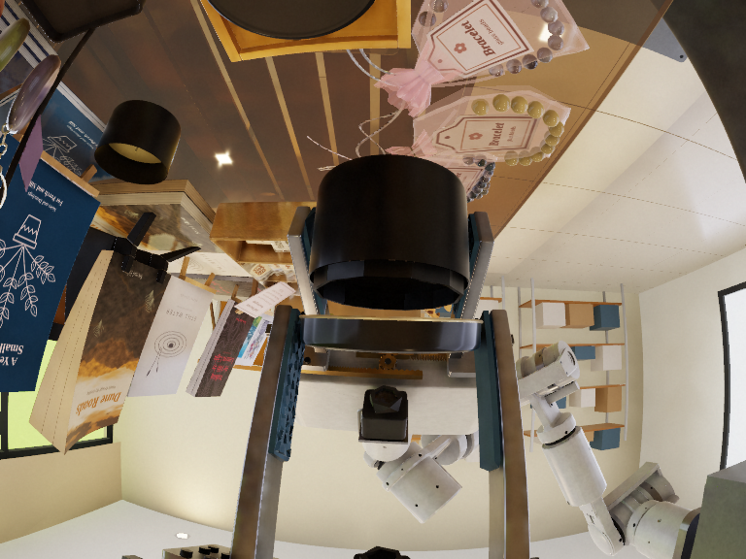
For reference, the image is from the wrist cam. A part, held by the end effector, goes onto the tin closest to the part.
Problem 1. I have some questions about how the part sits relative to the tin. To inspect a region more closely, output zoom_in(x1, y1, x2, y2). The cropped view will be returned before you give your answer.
zoom_in(230, 180, 530, 480)
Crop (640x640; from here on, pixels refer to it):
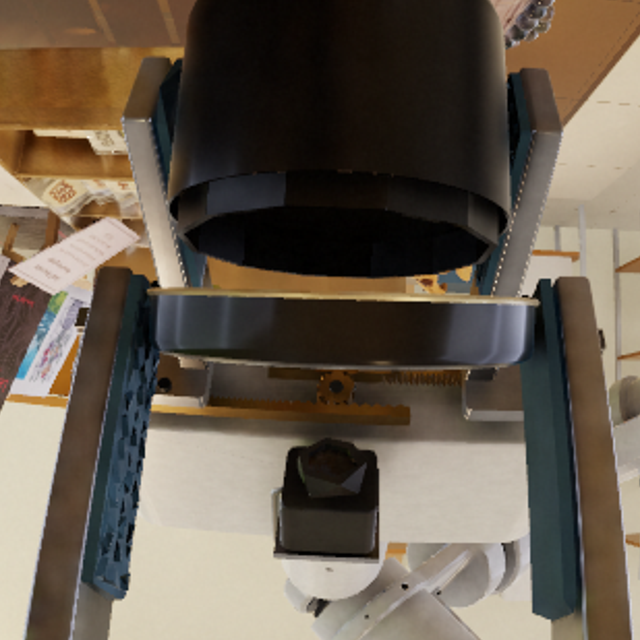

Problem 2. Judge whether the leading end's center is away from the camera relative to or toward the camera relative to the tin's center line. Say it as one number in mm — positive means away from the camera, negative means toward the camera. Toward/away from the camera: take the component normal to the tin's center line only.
-7.5

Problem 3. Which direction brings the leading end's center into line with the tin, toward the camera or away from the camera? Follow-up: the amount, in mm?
Away, 7.5 mm

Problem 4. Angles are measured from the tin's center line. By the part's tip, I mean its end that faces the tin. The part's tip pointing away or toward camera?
toward

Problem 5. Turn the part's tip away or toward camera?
away

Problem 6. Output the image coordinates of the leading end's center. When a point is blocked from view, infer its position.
x=343, y=297

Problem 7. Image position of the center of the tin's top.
x=336, y=249

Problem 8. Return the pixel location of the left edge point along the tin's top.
x=178, y=242

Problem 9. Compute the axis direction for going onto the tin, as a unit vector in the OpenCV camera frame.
[0.05, -0.96, 0.26]

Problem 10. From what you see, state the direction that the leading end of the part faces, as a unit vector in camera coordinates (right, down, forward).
[0.03, -0.99, 0.13]

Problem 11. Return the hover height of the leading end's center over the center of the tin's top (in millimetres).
10.1 mm

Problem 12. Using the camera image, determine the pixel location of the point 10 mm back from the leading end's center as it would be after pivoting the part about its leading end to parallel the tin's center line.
x=340, y=354
